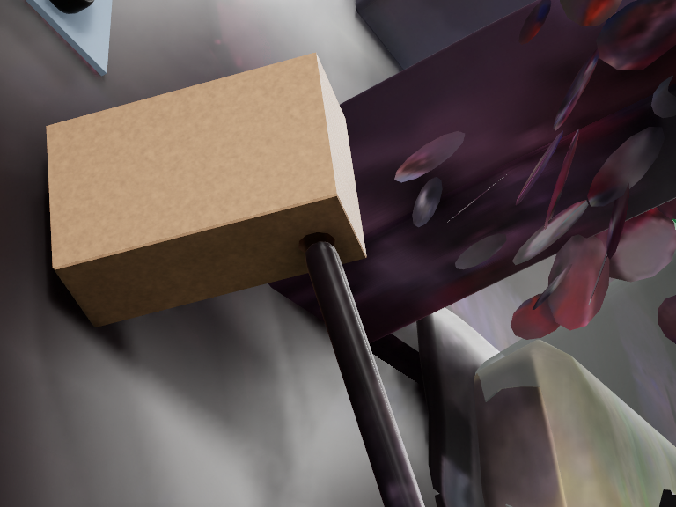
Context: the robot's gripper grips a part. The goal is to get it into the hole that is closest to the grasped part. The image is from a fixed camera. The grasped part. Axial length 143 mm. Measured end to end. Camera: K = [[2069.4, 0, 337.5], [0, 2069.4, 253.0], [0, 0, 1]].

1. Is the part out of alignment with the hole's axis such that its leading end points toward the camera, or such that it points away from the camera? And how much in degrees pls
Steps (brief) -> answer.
Leading end at (319, 251)
50 mm back along its center line: (364, 387)
If it were straight, that would be at (341, 412)
The difference has a component of 18.1 px toward the camera
At about 2.11 px/mm, that's 18.1 / 2.11 = 8.6 mm
Its tail end leans asin(8.6 / 50) = 10° that way, so its leading end points away from the camera
Answer: 10 degrees away
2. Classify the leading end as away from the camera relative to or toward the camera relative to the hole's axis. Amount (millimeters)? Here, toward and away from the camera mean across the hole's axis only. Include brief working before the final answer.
Leading end at (319, 251), hole at (316, 243)
Gap along the axis ≈ 2.1 mm
Pushed straight in, it lands at (318, 244)
Its miss has a component of 1.0 px away from the camera
Scale that way ≈ 2.22 px/mm
Offset = 1.0 / 2.22 = 0.5 mm
Answer: 0.5 mm away
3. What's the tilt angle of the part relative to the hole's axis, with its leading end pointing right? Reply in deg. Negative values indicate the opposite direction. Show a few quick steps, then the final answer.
Leading end at (319, 251)
50 mm back along its center line: (364, 387)
If it were straight, that would be at (341, 412)
The difference has a component of 26.1 px right
At about 4.04 px/mm, that's 26.1 / 4.04 = 6.5 mm
Its tail end leans asin(6.5 / 50) = 7° that way, so its leading end points left
Answer: -7
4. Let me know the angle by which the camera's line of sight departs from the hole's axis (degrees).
54
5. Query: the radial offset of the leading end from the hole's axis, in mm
0.6
